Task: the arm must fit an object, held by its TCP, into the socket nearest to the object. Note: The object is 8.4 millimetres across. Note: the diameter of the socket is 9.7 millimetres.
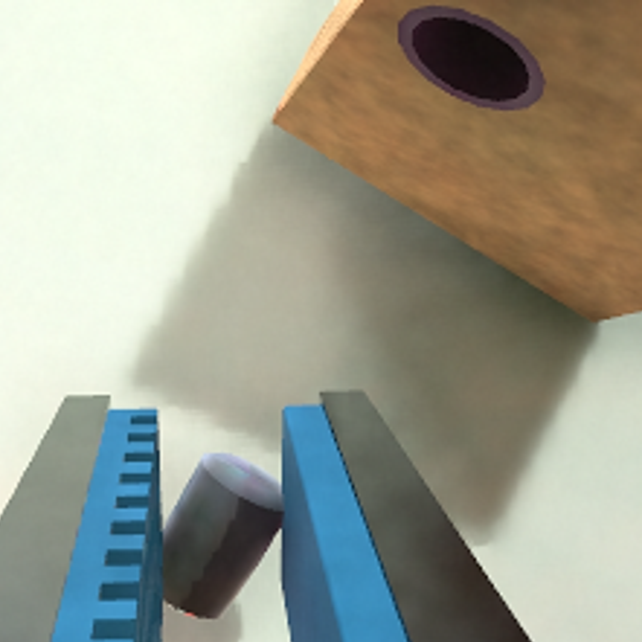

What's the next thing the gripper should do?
Tilt the object's back end 22 deg toward the viewer, pivoting on its leading end. Shift the object 6.2 mm toward the viewer. Then slide it straight in.
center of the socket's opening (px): (469, 60)
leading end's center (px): (250, 475)
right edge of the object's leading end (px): (296, 501)
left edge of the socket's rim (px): (412, 30)
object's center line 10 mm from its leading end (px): (194, 573)
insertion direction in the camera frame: [0.47, -0.88, 0.03]
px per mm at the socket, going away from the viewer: 6.8
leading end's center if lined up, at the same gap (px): (253, 469)
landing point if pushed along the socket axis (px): (452, 95)
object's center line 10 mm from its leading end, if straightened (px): (193, 584)
